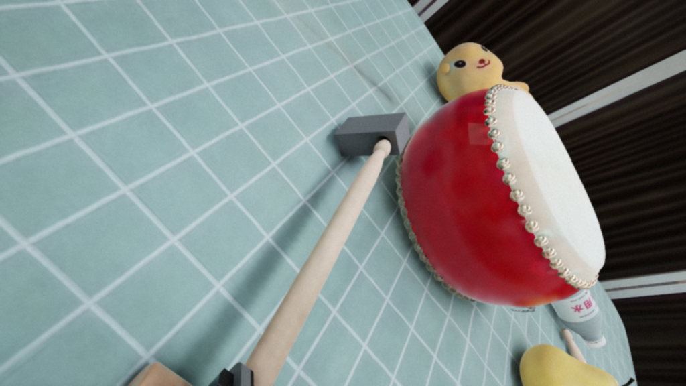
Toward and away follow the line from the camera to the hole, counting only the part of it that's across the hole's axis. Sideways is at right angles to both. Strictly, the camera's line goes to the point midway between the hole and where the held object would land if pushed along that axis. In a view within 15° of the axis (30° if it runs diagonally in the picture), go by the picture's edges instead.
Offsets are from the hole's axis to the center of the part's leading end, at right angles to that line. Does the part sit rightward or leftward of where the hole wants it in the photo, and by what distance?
Rightward, 2.3 mm

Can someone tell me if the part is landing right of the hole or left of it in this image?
It's landing right of it.

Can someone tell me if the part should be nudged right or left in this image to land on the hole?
It should be nudged left.

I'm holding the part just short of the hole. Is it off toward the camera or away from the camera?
It's off toward the camera.
